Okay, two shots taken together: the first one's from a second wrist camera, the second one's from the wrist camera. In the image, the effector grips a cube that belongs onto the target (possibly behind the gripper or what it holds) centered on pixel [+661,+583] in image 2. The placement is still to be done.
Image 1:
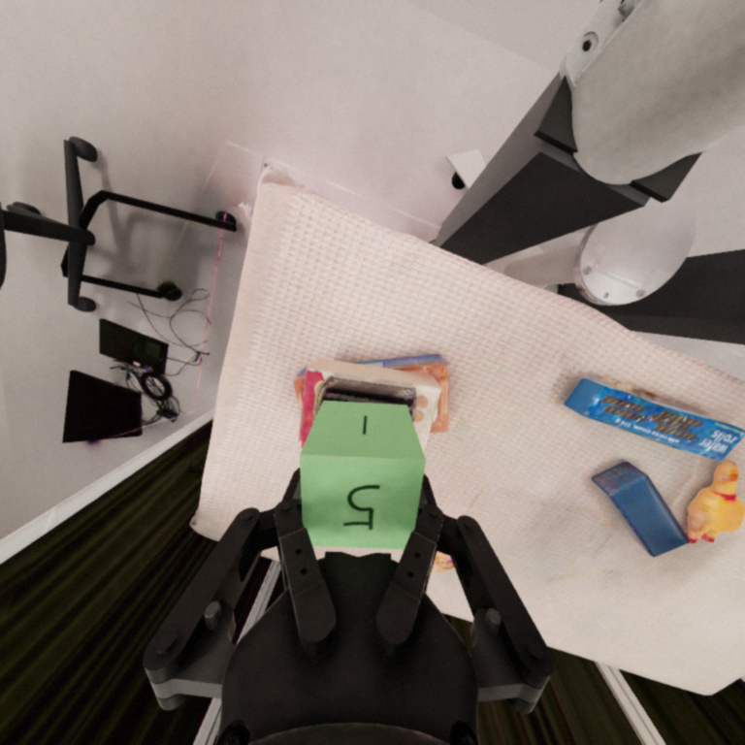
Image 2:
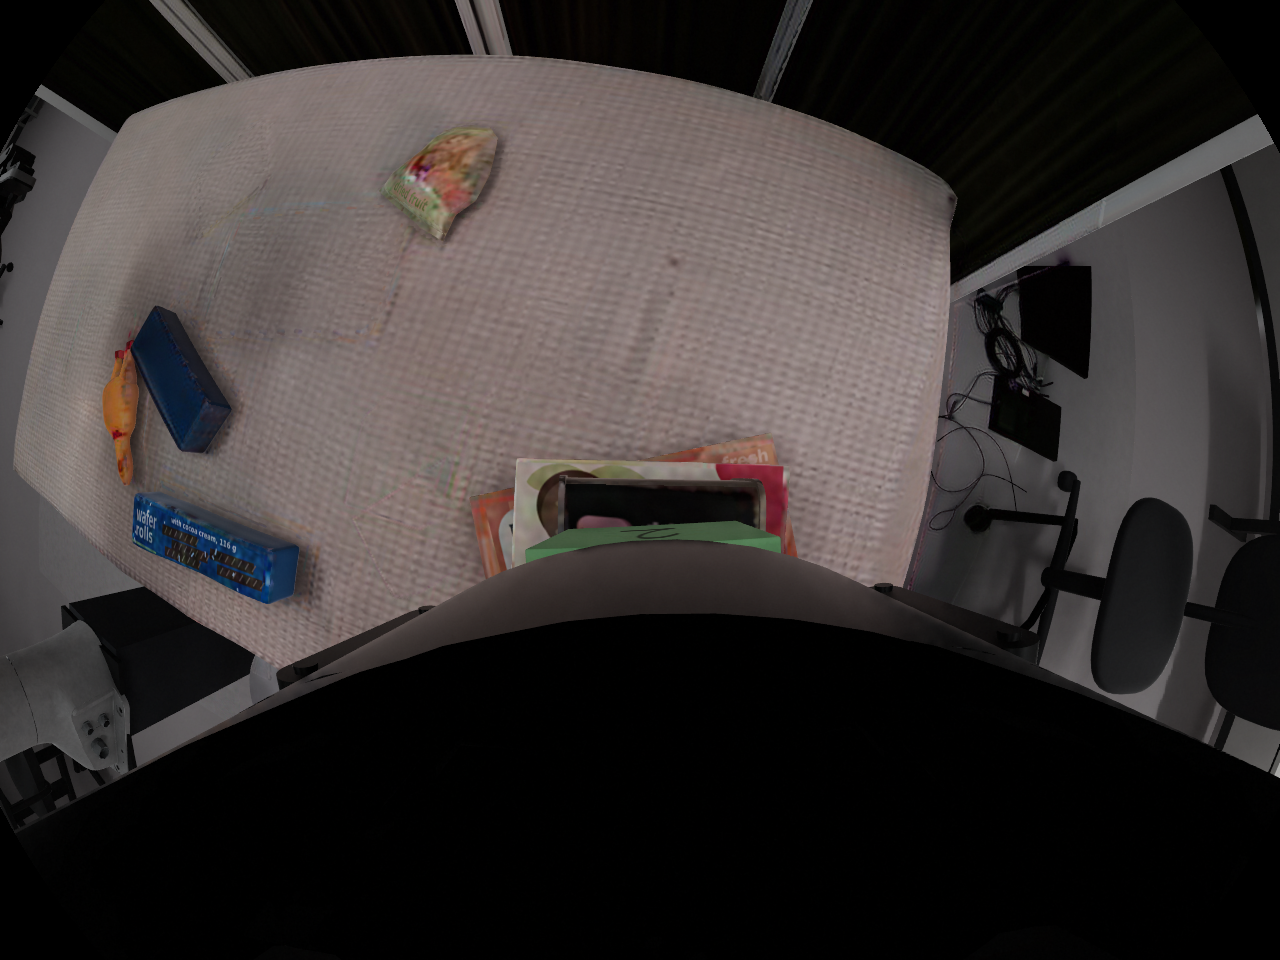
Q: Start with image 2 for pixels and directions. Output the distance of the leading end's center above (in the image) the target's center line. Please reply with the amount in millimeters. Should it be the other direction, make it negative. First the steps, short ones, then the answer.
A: Leading end at (656, 608), target at (661, 583)
Gap along the axis ≈ 8.5 mm
Pushed straight on, it lands at (654, 603)
Its miss has a component of 20.1 px down in the image
Scale that way ≈ 2.27 px/mm
Offset = 20.1 / 2.27 = 8.9 mm
Final answer: -8.9
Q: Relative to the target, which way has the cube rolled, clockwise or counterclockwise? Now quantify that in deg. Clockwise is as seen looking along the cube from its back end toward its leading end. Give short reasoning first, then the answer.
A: Across its leading end, its midline runs from (572, 611) to (739, 603)
Matched to the target, that would run from (572, 606) to (739, 608)
So it's rolled about 4° counterclockwise
Final answer: 4° counterclockwise
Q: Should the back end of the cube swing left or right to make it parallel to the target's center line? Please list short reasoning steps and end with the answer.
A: Leading end at (656, 608)
10 mm back along its center line: (656, 614)
If it were straight, that would be at (657, 615)
The difference has a component of 1.4 px left
At about 2.56 px/mm, that's 1.4 / 2.56 = 0.5 mm
Its back end leans asin(0.5 / 10) = 3° that way, so its leading end points right
Final answer: Right
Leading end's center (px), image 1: (363, 438)
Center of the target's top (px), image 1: (360, 441)
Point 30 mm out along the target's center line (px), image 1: (356, 463)
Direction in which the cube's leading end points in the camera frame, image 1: [-0.01, -0.31, 0.95]
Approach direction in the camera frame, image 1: [0.04, -0.29, 0.96]
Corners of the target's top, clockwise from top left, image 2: (556, 490), (766, 493), (758, 665), (557, 667)
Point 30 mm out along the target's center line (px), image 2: (667, 600)
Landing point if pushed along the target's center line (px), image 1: (364, 433)
